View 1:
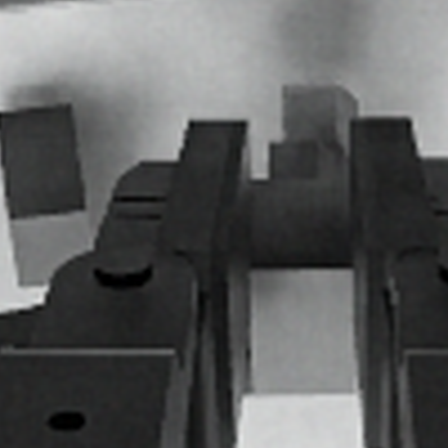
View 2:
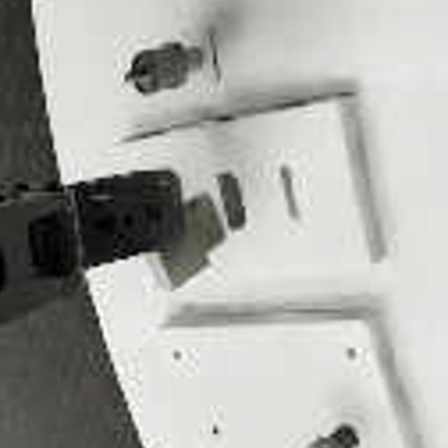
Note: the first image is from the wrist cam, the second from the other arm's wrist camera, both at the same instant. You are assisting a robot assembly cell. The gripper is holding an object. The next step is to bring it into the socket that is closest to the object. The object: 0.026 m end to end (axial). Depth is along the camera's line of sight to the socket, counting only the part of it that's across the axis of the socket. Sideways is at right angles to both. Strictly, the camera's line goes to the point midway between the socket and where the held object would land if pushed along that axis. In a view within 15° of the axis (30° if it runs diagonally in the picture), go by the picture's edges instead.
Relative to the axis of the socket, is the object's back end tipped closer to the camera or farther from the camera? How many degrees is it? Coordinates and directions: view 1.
Farther, 3°

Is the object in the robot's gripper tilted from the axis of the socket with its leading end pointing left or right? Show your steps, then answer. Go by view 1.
Leading end at (303, 191)
20 mm back along its center line: (303, 299)
If it were straight, that would be at (344, 275)
The difference has a component of 48.0 px left
At about 8.5 px/mm, that's 48.0 / 8.5 = 5.6 mm
Its back end leans asin(5.6 / 20) = 16° that way, so its leading end points right
Answer: Right

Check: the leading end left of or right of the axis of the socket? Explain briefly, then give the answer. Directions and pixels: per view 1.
Leading end at (303, 191), socket at (322, 144)
Gap along the axis ≈ 6.2 mm
Pushed straight in, it lands at (292, 167)
Its miss has a component of 37.5 px left
Scale that way ≈ 7.51 px/mm
Offset = 37.5 / 7.51 = 5.0 mm
Answer: Left

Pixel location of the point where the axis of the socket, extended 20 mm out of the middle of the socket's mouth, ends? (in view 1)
(363, 221)

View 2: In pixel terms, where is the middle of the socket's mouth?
(232, 200)

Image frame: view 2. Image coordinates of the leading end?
(213, 217)

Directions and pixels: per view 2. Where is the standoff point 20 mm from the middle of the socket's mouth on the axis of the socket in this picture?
(190, 220)

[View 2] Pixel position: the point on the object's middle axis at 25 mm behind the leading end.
(155, 256)

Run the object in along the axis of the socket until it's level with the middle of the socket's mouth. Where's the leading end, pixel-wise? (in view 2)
(226, 211)

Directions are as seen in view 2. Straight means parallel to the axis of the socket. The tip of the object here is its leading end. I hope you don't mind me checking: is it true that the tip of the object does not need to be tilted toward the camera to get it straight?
Yes
